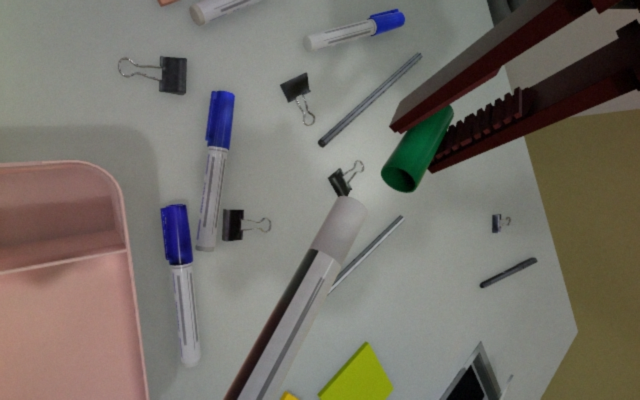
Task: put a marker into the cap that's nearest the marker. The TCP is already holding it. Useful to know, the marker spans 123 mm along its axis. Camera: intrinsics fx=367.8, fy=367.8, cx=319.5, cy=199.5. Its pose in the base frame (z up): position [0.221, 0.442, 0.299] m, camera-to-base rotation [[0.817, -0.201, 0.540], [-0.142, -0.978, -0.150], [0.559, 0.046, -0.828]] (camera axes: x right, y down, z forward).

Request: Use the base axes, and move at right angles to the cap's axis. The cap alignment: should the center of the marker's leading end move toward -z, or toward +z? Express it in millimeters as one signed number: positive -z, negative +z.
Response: -5.4
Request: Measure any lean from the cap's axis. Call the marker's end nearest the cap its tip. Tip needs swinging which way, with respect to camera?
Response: Away from the camera.
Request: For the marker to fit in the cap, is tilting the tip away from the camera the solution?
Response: Yes
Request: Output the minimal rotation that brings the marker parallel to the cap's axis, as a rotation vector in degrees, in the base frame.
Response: [0, -1, -4]
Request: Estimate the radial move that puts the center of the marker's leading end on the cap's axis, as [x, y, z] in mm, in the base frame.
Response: [5.3, -6.3, 5.4]
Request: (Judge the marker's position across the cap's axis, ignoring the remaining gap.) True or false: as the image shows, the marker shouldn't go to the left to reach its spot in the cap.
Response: True
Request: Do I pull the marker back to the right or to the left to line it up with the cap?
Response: right
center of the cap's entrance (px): (398, 179)
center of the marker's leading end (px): (352, 205)
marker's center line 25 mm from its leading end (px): (322, 261)
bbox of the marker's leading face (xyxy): [337, 194, 368, 215]
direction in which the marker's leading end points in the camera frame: [0.46, -0.79, 0.40]
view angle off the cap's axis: 55.7°
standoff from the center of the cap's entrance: 21.2 mm
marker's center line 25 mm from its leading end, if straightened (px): (318, 258)
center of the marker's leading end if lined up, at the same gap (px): (374, 219)
